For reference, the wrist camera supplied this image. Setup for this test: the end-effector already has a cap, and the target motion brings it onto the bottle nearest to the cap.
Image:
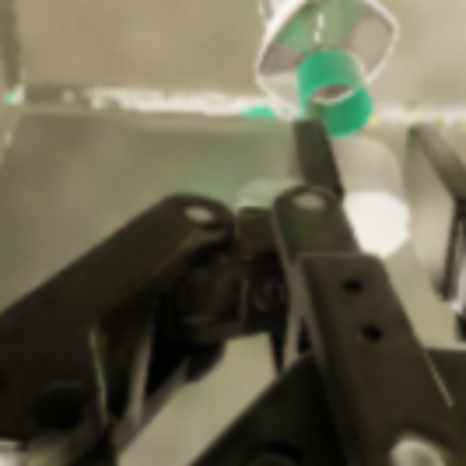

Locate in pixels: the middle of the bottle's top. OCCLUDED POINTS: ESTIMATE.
(335, 110)

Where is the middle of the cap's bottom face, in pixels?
(348, 173)

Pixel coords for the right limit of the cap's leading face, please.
(396, 164)

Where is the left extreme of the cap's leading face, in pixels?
(301, 182)

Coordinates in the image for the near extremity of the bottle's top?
(330, 81)

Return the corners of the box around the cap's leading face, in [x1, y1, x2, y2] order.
[301, 136, 396, 208]

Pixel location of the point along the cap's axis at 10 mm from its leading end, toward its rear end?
(355, 203)

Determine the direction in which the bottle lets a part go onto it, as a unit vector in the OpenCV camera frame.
[-0.01, -0.56, 0.83]

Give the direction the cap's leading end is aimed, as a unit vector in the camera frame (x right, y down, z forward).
[-0.03, -0.56, 0.83]

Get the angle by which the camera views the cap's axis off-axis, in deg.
44

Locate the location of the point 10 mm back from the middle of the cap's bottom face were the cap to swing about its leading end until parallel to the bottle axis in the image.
(354, 203)

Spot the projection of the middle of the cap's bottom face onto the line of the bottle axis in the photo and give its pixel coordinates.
(350, 183)

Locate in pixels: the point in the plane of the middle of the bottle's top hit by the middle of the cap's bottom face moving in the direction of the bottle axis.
(334, 101)

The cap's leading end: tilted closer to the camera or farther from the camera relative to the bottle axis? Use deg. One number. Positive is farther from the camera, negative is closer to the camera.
-1

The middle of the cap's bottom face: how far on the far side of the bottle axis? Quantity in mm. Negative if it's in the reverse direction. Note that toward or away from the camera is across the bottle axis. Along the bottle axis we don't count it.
-3.2

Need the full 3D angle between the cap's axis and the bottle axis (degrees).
2
